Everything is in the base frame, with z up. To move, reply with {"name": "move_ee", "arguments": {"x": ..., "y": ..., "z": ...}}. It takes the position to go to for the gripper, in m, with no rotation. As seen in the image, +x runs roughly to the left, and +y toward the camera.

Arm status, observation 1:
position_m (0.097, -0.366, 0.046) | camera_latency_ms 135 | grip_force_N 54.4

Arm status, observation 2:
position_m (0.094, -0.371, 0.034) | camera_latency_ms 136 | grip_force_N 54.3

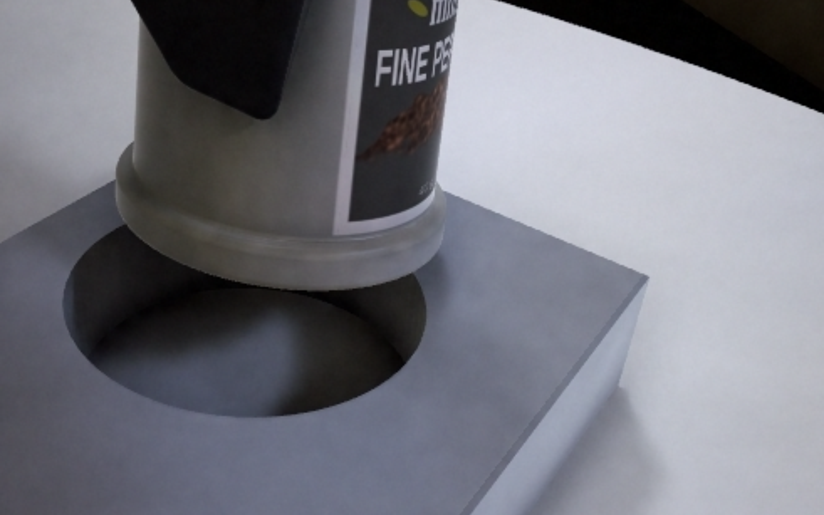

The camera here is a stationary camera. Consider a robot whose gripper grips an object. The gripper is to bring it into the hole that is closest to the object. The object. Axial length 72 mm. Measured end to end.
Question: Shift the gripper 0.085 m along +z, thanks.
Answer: {"name": "move_ee", "arguments": {"x": 0.094, "y": -0.371, "z": 0.119}}

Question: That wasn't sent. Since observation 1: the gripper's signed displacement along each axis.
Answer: (-0.003, -0.005, -0.012)
